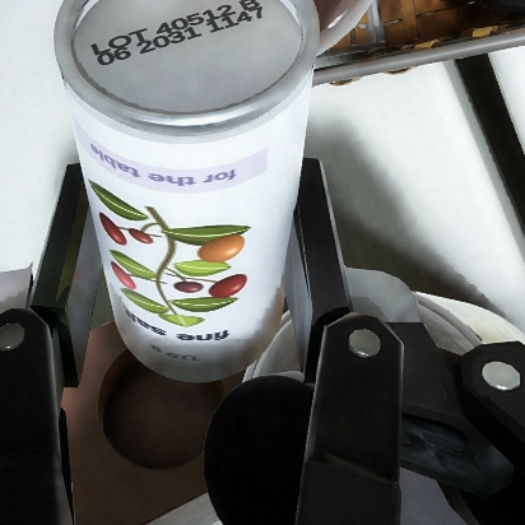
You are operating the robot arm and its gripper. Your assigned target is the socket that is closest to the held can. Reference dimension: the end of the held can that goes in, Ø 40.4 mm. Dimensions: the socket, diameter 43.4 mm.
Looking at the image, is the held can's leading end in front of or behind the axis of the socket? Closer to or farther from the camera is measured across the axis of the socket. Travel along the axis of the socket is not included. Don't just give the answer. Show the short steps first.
Leading end at (198, 294), socket at (161, 399)
Gap along the axis ≈ 100.6 mm
Pushed straight in, it lands at (199, 439)
Its miss has a component of 43.6 px toward the viewer
Scale that way ≈ 3.15 px/mm
Offset = 43.6 / 3.15 = 13.8 mm
Final answer: In front
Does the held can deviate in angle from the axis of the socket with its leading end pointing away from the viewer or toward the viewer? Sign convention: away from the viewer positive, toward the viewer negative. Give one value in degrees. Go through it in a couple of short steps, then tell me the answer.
If it were straight, the held can would be seen about 27° from end-on
It's seen about 26° from end-on
Its back end leans 27 - 26 = 1° toward the viewer, so its leading end points away from the viewer
Final answer: 1
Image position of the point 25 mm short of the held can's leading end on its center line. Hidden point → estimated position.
(195, 240)
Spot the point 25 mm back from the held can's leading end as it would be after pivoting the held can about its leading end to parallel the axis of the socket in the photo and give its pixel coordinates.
(197, 239)
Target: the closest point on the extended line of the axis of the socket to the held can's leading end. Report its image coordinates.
(145, 246)
